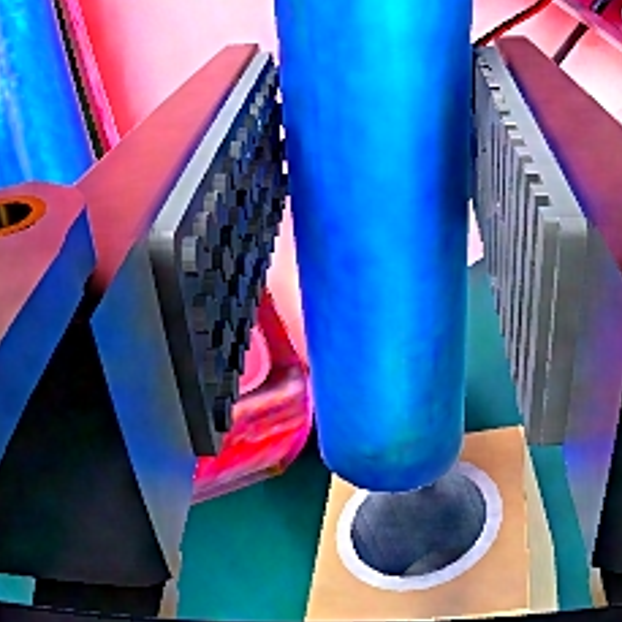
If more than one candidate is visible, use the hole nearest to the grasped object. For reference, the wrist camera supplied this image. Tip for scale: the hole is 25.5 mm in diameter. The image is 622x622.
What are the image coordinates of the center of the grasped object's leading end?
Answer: (391, 446)
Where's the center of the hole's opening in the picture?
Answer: (417, 519)
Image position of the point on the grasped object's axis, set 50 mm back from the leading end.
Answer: (379, 184)
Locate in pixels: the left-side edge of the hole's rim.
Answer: (351, 546)
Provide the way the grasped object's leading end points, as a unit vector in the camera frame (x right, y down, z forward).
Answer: [0.00, 0.88, 0.48]
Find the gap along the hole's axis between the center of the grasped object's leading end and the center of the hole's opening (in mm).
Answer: 15.8 mm
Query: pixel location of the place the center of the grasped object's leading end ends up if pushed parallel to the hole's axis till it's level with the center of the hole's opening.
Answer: (416, 504)
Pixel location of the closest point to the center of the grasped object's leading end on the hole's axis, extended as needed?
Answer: (392, 462)
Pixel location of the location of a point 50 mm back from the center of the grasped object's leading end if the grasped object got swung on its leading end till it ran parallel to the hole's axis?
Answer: (291, 195)
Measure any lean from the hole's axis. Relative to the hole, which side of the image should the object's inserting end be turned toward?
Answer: Right
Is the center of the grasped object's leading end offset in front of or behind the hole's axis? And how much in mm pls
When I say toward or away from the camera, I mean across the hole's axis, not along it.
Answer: behind, 3.8 mm
